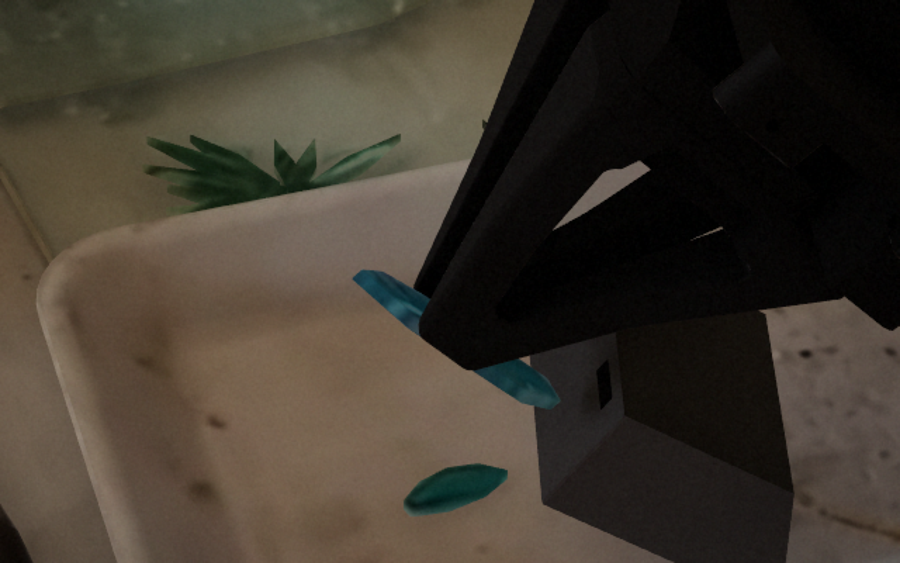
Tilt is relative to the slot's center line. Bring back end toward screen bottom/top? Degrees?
Toward screen bottom, 7.4°

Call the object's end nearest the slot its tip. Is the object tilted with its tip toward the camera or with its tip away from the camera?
It's tilted 4.9° with its tip away from the camera.

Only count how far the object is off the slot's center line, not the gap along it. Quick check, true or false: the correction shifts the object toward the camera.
True

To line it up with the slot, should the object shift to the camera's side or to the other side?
the camera's side

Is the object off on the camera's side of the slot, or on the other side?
the other side

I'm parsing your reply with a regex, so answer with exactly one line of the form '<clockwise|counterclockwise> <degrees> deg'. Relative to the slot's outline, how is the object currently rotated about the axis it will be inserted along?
counterclockwise 4.8 deg

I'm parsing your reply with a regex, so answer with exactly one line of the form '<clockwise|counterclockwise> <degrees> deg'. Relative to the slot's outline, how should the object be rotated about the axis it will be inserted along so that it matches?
clockwise 4.8 deg

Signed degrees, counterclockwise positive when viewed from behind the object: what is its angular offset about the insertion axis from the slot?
+4.8

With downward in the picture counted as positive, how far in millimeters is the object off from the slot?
+7 mm

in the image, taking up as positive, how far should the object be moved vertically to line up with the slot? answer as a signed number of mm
+7 mm
